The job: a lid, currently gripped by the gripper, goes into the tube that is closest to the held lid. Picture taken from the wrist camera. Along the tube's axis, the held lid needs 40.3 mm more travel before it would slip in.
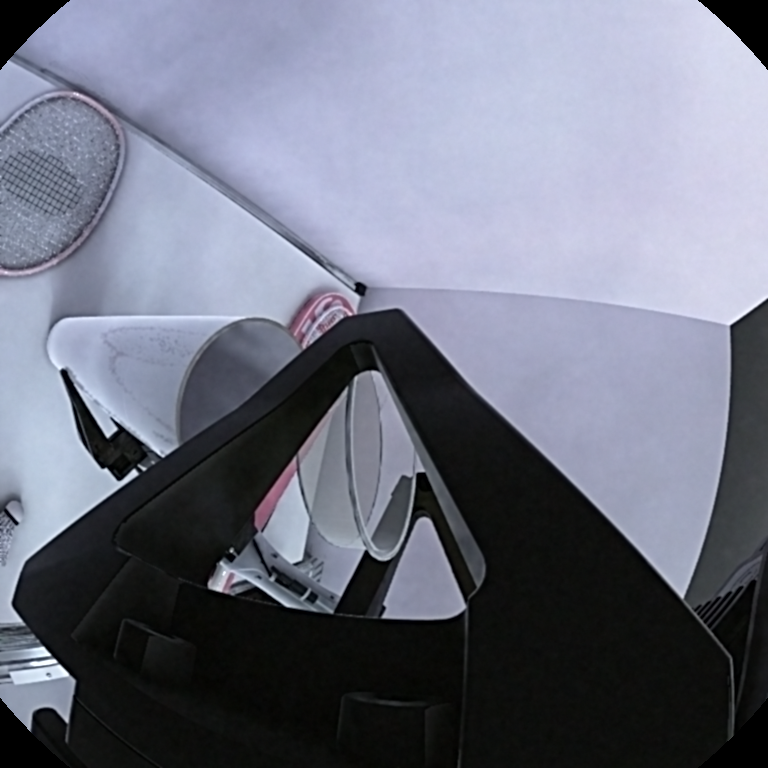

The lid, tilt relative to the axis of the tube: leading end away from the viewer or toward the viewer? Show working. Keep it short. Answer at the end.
If it were straight, the lid would be seen about 59° from end-on
It's seen about 68° from end-on
Its rear end leans 68 - 59 = 9° away from the viewer, so its leading end points toward the viewer
Answer: Toward
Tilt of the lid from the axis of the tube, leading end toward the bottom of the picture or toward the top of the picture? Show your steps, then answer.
Leading end at (349, 439)
10 mm back along its center line: (383, 439)
If it were straight, that would be at (379, 447)
The difference has a component of 9.1 px toward the top of the picture
At about 3.61 px/mm, that's 9.1 / 3.61 = 2.5 mm
Its rear end leans asin(2.5 / 10) = 14° that way, so its leading end points toward the bottom of the picture
Answer: Down
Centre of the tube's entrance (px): (256, 410)
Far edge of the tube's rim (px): (307, 425)
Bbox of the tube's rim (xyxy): [180, 322, 311, 492]
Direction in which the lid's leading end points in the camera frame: [-0.96, 0.06, 0.27]
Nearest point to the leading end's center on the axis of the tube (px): (349, 437)
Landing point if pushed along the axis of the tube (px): (256, 412)
